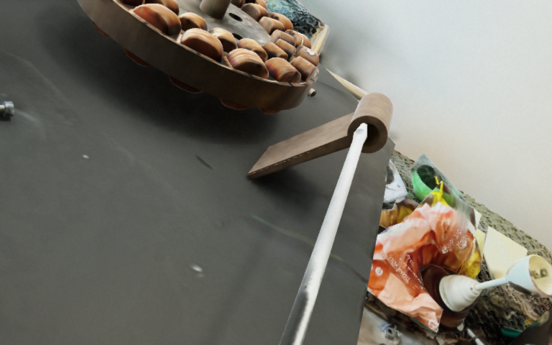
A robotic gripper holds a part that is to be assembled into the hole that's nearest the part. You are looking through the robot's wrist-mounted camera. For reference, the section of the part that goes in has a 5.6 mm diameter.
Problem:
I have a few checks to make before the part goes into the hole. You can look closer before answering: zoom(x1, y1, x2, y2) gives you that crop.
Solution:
zoom(320, 50, 420, 150)
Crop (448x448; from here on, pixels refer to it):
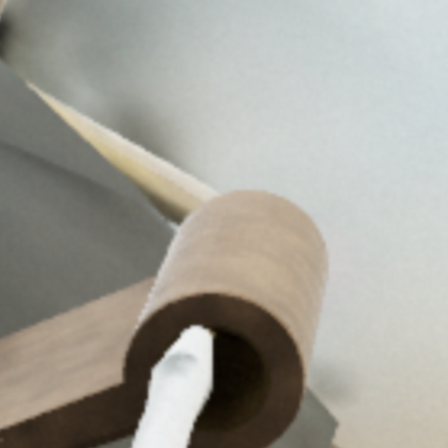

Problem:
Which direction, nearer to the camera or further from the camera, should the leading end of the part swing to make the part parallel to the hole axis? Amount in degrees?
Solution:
further, 1°

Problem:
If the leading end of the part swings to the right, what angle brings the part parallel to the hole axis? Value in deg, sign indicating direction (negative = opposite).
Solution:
0

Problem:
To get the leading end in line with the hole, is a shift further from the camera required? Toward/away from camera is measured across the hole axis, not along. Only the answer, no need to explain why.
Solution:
yes
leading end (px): (196, 341)
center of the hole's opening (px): (212, 379)
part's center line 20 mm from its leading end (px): (172, 415)
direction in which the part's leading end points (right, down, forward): [0.26, -0.41, 0.88]
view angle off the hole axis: 20°

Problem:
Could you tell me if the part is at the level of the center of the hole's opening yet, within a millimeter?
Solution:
no
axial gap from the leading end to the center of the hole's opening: 8.3 mm
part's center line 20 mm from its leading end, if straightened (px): (172, 410)
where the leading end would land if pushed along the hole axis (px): (205, 315)
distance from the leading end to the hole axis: 6.7 mm
